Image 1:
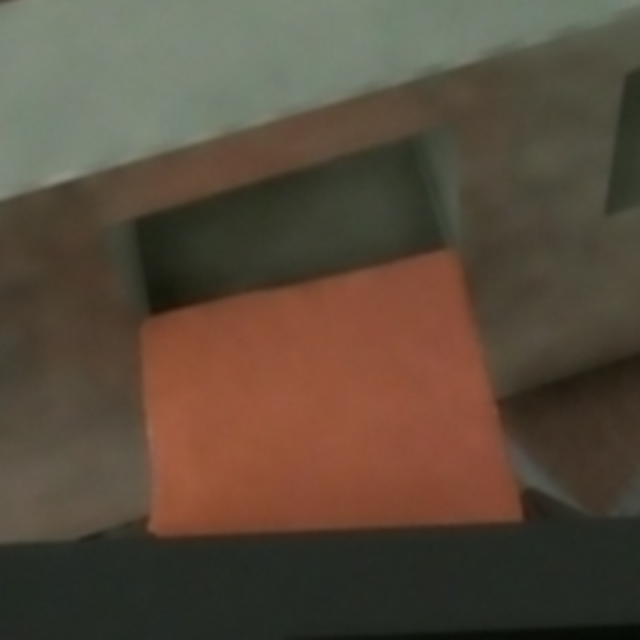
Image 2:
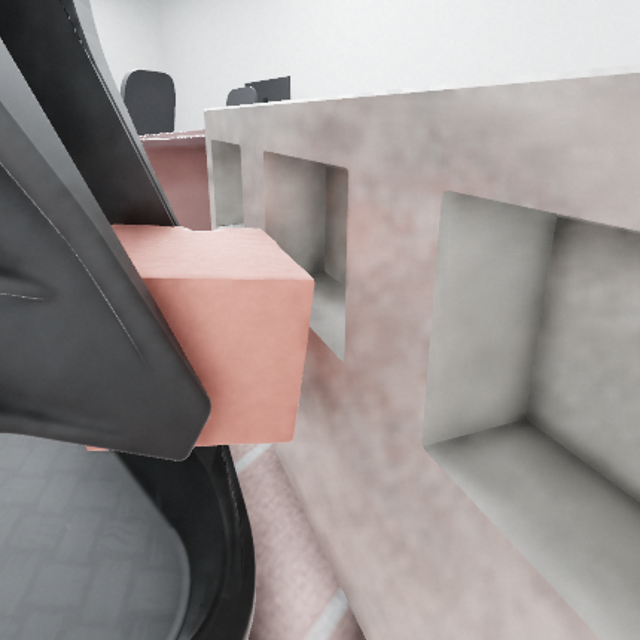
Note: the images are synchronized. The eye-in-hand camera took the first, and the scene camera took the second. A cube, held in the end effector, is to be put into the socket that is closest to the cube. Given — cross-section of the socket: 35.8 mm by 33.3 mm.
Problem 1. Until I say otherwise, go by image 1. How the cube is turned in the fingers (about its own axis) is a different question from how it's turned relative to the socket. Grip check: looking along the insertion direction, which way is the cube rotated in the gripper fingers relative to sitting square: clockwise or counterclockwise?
Counterclockwise
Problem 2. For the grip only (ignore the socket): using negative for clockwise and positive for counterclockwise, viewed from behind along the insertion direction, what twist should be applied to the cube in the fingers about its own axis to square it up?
-5.1°
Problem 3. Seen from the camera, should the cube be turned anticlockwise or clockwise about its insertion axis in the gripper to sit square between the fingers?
Clockwise
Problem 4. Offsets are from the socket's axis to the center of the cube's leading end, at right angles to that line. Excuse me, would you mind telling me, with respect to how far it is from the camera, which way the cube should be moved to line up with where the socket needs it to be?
Nearer the camera
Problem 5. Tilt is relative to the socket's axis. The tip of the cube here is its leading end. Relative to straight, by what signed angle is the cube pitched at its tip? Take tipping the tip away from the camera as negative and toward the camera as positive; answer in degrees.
-8.0°
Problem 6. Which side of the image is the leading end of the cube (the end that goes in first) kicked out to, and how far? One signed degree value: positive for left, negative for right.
-5.3°
